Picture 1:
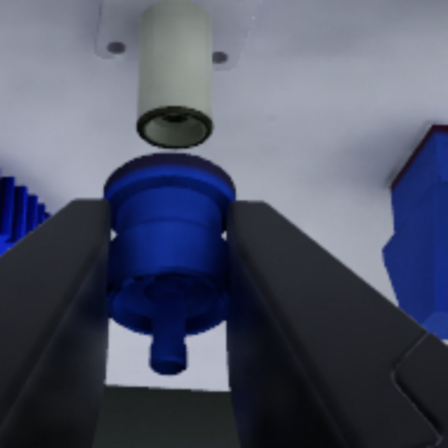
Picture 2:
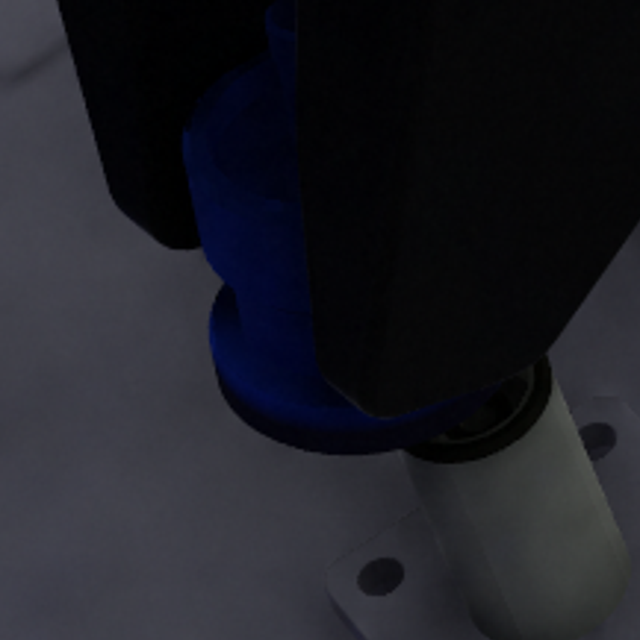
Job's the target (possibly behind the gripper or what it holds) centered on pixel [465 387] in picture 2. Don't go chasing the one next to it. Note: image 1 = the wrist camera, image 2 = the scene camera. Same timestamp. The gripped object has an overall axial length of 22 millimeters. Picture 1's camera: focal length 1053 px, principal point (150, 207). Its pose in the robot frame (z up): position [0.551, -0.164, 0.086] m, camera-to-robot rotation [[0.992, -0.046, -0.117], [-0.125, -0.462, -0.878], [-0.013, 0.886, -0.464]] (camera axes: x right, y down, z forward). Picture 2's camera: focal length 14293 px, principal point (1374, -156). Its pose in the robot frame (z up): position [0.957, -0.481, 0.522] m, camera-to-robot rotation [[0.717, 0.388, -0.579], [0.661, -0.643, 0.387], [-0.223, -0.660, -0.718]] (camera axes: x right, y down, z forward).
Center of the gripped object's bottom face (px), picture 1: (169, 190)
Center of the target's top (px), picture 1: (174, 131)
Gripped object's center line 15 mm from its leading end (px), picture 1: (168, 305)
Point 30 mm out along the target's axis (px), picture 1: (173, 395)
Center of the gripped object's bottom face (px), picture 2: (368, 358)
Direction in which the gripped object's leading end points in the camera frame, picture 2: [0.09, 0.76, 0.65]
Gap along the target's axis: 5 mm
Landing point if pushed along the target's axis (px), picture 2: (398, 429)
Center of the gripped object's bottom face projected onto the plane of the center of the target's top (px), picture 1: (169, 148)
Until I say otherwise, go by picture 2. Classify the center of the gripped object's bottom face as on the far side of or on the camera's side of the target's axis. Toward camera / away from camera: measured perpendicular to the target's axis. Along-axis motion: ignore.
Camera's side
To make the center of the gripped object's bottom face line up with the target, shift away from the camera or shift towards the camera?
Away
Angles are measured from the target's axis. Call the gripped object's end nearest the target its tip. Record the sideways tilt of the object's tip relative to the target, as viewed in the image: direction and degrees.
Left, 9°
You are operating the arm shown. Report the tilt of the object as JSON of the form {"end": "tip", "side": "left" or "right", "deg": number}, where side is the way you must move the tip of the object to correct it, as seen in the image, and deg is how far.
{"end": "tip", "side": "right", "deg": 9}
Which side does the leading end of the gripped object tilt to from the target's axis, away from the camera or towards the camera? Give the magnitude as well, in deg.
4 degrees towards
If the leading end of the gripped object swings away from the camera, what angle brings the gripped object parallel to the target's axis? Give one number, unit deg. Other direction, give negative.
+4
